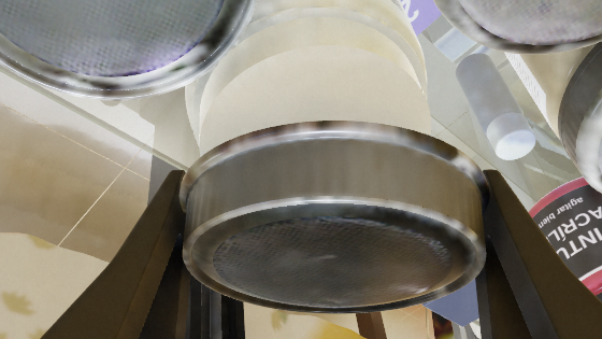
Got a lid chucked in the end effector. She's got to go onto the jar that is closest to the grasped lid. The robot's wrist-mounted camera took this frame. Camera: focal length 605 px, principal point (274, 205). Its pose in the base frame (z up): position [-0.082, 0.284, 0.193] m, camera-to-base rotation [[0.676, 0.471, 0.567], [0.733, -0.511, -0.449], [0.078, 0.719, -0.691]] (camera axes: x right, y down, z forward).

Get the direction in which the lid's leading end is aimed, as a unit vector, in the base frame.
[-0.13, 0.28, -0.95]

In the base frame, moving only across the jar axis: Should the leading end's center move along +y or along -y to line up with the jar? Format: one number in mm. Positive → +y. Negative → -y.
-1.1

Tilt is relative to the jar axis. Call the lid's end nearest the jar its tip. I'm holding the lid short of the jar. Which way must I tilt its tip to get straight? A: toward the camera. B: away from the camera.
B

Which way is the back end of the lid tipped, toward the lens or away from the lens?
Away from the lens

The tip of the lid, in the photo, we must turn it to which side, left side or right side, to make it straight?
left

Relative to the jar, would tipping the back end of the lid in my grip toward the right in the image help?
Yes

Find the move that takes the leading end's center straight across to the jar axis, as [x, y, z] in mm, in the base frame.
[0.3, -1.1, 0.0]

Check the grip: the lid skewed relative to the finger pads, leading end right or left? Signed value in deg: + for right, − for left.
0.1

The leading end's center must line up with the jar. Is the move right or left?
left

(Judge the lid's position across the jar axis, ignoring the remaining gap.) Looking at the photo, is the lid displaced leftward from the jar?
No

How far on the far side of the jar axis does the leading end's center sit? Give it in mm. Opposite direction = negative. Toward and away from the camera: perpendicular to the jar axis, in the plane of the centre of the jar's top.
-0.8

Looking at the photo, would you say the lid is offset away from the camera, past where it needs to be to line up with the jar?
No
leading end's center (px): (330, 208)
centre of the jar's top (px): (315, 147)
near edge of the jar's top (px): (296, 47)
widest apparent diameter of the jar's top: 234 px
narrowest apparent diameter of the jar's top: 176 px
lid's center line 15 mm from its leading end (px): (330, 267)
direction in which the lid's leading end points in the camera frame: [0.04, -0.89, 0.46]
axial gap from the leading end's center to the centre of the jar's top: 23.1 mm
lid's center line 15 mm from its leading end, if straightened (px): (340, 257)
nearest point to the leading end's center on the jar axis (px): (327, 211)
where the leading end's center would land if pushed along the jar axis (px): (318, 144)
